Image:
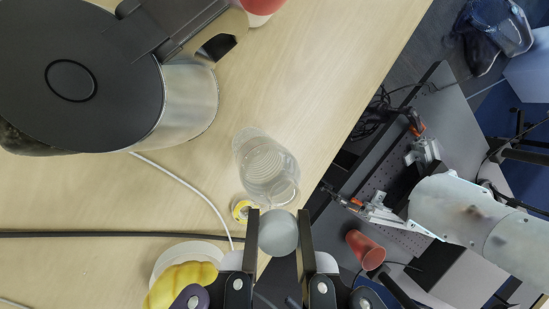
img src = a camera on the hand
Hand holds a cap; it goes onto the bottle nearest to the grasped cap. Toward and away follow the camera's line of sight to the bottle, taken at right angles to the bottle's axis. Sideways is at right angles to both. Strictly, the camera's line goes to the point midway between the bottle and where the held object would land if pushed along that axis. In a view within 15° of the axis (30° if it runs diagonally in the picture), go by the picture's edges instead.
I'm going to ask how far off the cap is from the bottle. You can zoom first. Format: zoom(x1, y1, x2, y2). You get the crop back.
zoom(200, 160, 310, 270)
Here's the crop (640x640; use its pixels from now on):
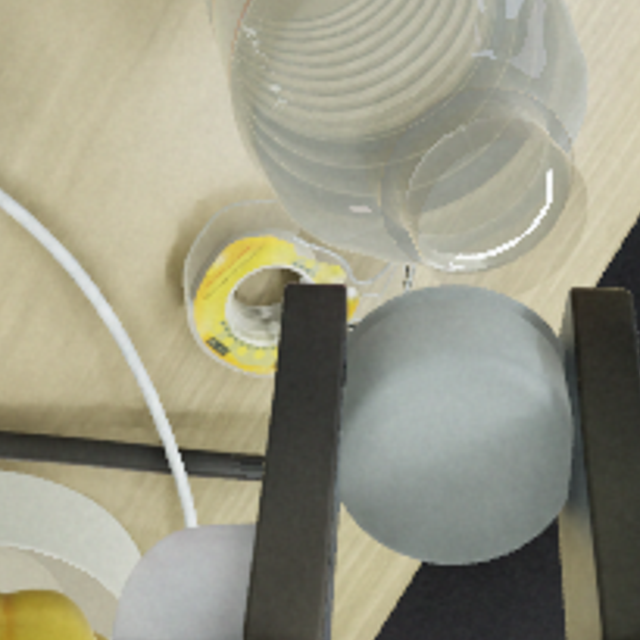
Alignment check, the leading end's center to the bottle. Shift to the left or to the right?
right
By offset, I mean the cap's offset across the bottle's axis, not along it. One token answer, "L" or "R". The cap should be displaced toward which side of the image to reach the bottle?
R
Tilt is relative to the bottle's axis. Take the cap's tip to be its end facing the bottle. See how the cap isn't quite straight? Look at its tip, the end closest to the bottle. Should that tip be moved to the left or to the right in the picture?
Left
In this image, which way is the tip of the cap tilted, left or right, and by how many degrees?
Right, 13 degrees
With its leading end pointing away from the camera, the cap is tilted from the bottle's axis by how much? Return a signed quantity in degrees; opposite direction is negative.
9
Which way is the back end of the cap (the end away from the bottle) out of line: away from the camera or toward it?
Toward it
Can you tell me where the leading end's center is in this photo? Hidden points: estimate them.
[451, 393]
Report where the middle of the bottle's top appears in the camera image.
[488, 195]
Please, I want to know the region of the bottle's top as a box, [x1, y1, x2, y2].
[404, 116, 567, 271]
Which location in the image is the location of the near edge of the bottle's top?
[453, 128]
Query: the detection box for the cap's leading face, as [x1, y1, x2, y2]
[327, 283, 574, 497]
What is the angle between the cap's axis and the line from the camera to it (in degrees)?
37
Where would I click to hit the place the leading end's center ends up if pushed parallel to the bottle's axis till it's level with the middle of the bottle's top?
[390, 259]
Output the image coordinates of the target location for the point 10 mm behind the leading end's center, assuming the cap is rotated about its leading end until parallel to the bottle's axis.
[478, 453]
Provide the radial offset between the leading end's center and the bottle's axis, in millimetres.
16.8
